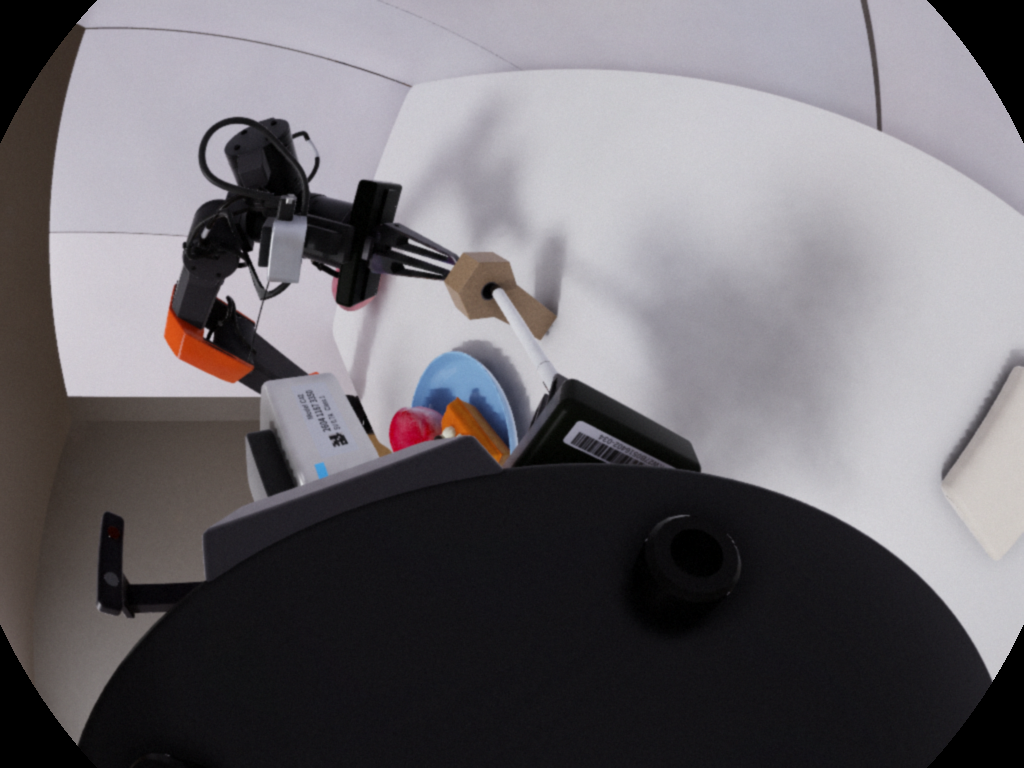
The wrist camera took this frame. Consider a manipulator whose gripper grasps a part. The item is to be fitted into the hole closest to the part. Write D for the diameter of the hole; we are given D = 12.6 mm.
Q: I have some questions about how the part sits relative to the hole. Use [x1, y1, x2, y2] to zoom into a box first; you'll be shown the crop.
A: [450, 240, 550, 340]
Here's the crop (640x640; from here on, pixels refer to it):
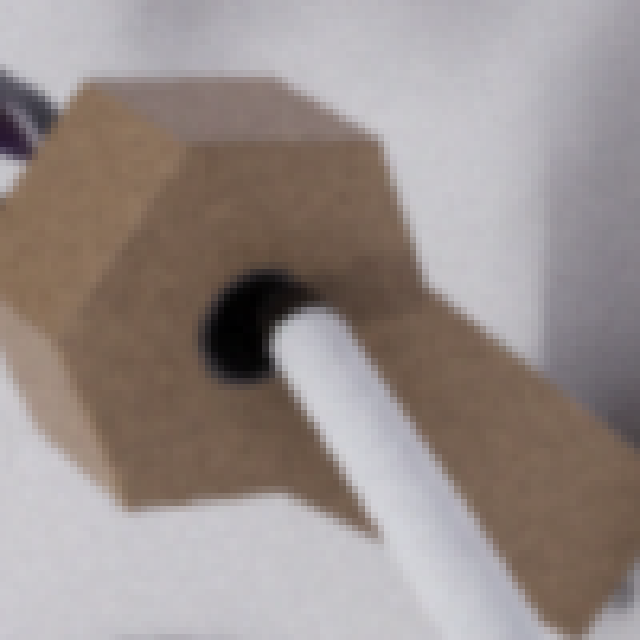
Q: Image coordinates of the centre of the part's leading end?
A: (284, 302)
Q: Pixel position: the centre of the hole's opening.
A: (255, 327)
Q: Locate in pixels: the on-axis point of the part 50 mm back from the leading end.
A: (440, 547)
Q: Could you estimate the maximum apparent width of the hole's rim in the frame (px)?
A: 111 px
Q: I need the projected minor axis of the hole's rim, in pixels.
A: 85 px
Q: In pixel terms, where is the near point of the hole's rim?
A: (219, 302)
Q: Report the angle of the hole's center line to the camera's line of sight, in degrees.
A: 40°
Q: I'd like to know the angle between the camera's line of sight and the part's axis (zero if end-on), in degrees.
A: 35°
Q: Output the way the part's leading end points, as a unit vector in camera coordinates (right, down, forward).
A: [-0.34, -0.67, 0.66]
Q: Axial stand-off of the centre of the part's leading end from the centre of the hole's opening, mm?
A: 0.4 mm
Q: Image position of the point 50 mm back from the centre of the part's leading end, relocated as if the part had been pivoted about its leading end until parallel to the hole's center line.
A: (545, 490)
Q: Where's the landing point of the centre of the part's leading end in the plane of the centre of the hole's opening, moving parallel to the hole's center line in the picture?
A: (282, 300)
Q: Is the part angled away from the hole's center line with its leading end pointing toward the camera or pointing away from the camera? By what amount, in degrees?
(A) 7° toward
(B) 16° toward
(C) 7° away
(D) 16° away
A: C
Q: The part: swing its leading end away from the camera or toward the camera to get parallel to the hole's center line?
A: Toward
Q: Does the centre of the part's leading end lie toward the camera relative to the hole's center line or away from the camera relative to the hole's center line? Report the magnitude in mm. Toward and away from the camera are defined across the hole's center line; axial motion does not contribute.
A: Away, 0.9 mm
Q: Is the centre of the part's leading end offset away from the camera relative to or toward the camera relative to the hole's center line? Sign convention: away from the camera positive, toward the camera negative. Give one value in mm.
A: 0.9
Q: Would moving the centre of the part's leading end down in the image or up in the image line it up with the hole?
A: Down
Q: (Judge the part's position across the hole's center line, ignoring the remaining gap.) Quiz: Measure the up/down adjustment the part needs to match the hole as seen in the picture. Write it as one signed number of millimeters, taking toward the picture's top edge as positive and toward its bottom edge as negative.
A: -4.3 mm
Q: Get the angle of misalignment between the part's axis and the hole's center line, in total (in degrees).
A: 14°
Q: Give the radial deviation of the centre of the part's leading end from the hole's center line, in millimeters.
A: 4.4 mm
